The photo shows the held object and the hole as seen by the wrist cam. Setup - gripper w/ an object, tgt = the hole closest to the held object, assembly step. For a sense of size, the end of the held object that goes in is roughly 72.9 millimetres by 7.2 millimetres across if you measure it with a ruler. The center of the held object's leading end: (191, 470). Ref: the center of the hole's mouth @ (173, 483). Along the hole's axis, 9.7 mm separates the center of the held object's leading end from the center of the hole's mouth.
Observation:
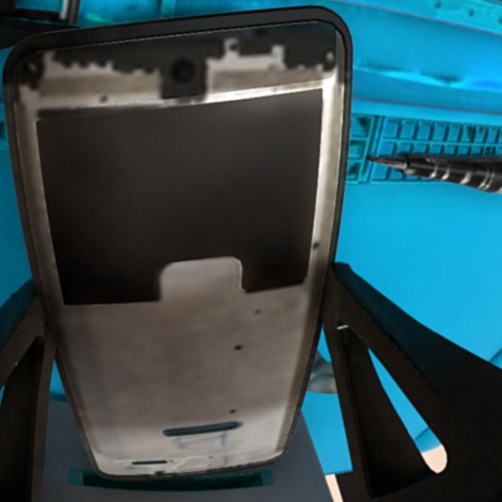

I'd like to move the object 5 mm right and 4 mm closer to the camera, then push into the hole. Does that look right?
Not yet. That move goes the wrong way. Swing the object's rear end 9 degrees right, pivoting on its leading end. Move the object 5 mm left and 4 mm closer to the camera. Then guide it straight in.
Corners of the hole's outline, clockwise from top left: (81, 469), (260, 471), (263, 485), (79, 484)
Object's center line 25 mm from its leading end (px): (189, 445)
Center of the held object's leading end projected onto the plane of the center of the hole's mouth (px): (188, 478)
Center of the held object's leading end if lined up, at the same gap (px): (175, 475)
